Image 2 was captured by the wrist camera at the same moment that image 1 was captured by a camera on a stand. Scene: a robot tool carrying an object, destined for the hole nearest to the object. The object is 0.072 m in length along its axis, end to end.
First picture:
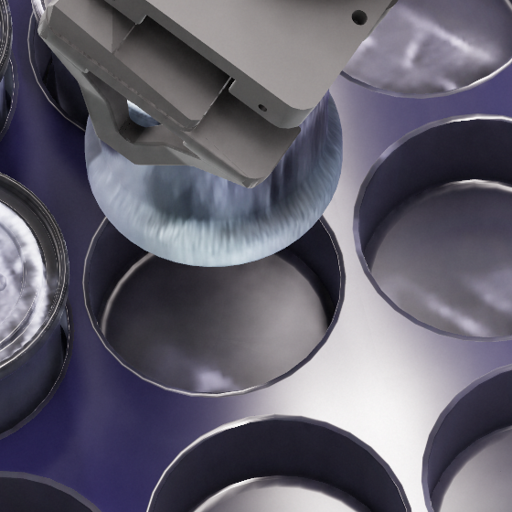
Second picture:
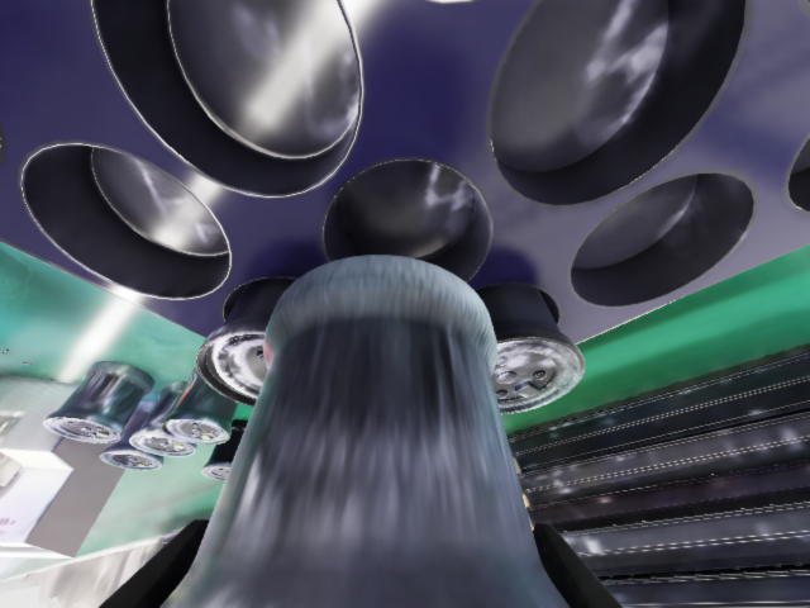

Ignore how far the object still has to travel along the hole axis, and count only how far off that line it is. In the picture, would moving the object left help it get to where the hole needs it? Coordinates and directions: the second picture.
No
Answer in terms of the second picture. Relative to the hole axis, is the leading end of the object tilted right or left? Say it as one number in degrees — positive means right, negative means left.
0
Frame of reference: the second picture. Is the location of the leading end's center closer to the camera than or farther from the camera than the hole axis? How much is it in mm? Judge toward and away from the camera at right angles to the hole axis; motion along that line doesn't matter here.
3.7 mm farther
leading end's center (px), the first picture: [214, 158]
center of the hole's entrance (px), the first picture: [215, 280]
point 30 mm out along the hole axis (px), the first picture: [212, 226]
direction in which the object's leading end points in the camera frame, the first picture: [-0.03, 0.50, 0.86]
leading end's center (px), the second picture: [383, 339]
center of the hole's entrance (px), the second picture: [406, 244]
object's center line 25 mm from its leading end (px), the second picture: [380, 409]
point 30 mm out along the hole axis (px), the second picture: [407, 289]
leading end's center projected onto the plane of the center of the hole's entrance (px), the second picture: [387, 251]
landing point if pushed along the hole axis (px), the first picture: [218, 252]
